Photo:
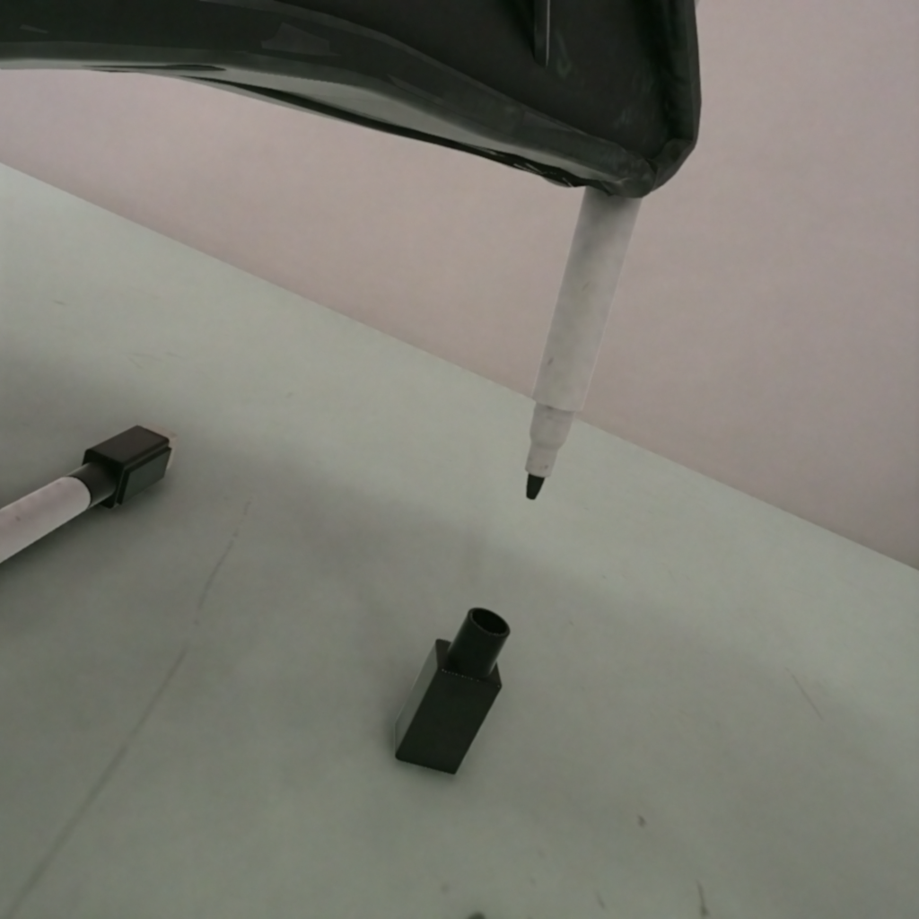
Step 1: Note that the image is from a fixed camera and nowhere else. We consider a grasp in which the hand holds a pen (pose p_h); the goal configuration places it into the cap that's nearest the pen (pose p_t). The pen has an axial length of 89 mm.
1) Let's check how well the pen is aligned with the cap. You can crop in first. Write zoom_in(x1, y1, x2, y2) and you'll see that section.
zoom_in(330, 270, 740, 680)
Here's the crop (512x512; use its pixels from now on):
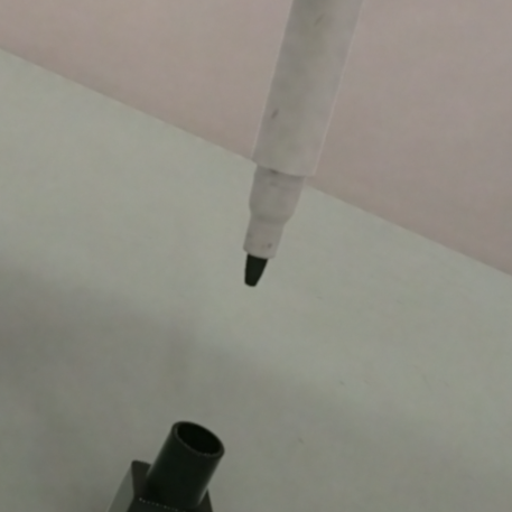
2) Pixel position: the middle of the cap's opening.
(198, 438)
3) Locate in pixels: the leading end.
(249, 285)
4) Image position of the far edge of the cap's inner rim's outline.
(203, 428)
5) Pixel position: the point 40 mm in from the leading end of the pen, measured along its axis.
(325, 8)
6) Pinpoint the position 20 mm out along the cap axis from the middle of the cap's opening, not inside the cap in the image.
(253, 330)
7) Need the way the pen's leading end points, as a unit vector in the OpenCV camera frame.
[-0.22, 0.93, 0.31]
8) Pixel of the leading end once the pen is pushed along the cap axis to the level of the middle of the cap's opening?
(177, 431)
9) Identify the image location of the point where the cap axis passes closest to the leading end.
(272, 293)
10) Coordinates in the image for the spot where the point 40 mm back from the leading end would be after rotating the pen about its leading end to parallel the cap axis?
(378, 26)
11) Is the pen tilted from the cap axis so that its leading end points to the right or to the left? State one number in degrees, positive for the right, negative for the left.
10
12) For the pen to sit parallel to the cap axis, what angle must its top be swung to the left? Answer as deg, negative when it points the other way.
-10
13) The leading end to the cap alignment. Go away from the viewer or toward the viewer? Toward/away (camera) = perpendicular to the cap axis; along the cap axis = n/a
Away
